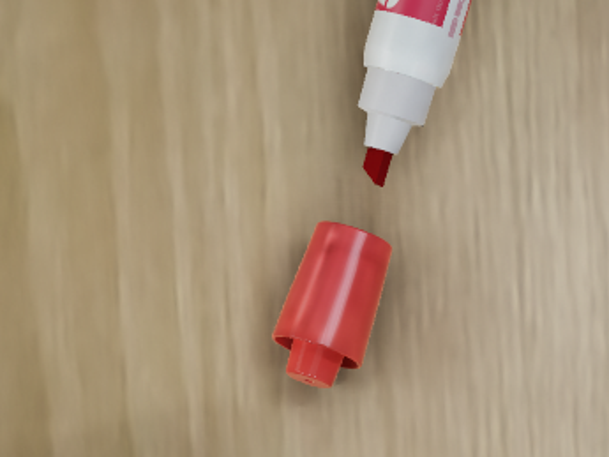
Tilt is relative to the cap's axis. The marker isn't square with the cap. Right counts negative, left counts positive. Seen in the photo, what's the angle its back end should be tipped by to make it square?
-2°

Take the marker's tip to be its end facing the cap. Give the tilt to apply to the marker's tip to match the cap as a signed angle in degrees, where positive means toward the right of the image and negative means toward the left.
-2°

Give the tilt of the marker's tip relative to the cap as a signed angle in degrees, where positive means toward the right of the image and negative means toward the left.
+2°

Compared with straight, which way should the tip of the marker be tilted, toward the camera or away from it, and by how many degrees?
Toward the camera, 10°

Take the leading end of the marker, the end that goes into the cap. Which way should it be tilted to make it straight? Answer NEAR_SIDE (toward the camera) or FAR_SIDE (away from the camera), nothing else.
NEAR_SIDE

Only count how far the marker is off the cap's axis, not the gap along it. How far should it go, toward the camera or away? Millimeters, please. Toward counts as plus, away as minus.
-8.0 mm

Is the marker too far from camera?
No
